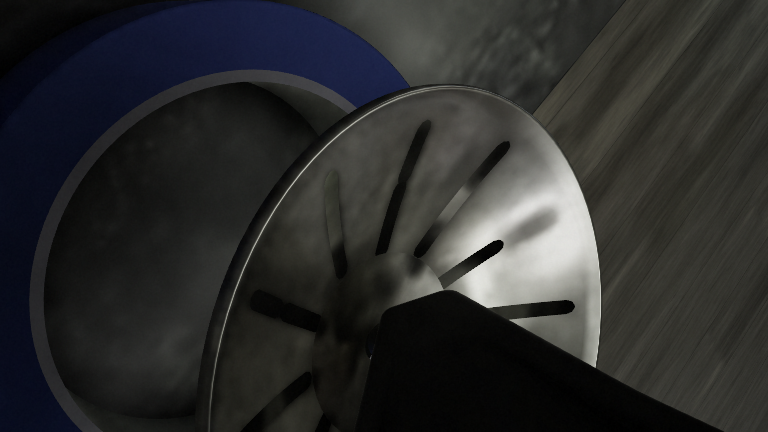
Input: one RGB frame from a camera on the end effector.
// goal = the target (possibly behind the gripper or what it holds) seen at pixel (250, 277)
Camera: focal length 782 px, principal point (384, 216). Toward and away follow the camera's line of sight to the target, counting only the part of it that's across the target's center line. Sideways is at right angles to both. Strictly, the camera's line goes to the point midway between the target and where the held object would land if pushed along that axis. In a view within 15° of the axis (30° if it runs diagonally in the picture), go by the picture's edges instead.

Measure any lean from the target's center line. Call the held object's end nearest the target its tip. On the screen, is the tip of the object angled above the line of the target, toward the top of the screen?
No
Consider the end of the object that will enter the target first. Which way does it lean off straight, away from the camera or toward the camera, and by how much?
Toward the camera, 2°
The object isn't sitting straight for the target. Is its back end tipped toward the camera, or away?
Away
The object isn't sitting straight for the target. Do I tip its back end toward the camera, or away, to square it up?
Toward
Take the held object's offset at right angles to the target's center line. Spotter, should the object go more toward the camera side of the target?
Yes
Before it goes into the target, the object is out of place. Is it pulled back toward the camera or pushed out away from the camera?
Pushed out
